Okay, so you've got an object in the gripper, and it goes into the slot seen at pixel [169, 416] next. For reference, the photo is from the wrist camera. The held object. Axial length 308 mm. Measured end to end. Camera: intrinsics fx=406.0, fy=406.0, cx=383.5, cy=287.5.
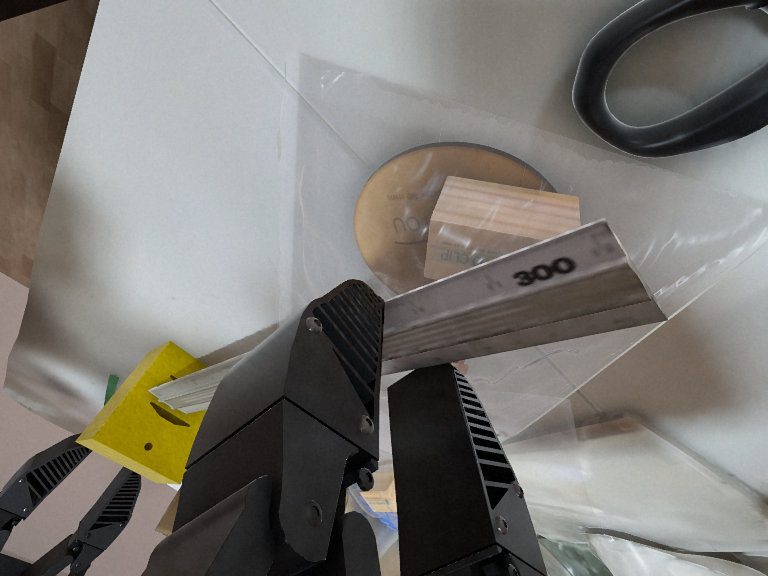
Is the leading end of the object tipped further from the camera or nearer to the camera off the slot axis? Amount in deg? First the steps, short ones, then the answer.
If it were straight, the object would be seen about 20° from end-on
It's seen about 16° from end-on
Its rear end leans 20 - 16 = 4° nearer to the camera, so its leading end points further from the camera
Answer: 4 degrees further

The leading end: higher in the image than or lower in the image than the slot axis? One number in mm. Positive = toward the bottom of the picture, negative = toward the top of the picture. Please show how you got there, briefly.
Leading end at (167, 403), slot at (169, 416)
Gap along the axis ≈ 2.1 mm
Pushed straight in, it lands at (165, 403)
Its miss has a component of 13.8 px toward the top of the picture
Scale that way ≈ 1.41 px/mm
Offset = 13.8 / 1.41 = 9.8 mm
Answer: -9.8

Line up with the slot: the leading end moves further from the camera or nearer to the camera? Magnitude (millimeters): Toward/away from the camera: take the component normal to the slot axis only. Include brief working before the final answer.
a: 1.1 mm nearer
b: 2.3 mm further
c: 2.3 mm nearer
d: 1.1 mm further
Leading end at (167, 403), slot at (169, 416)
Gap along the axis ≈ 2.1 mm
Pushed straight in, it lands at (165, 403)
Its miss has a component of 1.6 px nearer to the camera
Scale that way ≈ 1.5 px/mm
Offset = 1.6 / 1.5 = 1.1 mm
Answer: d

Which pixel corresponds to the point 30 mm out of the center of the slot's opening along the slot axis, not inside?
(186, 413)

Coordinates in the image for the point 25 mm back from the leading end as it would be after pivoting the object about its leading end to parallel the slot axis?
(180, 399)

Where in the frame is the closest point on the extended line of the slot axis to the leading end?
(170, 416)
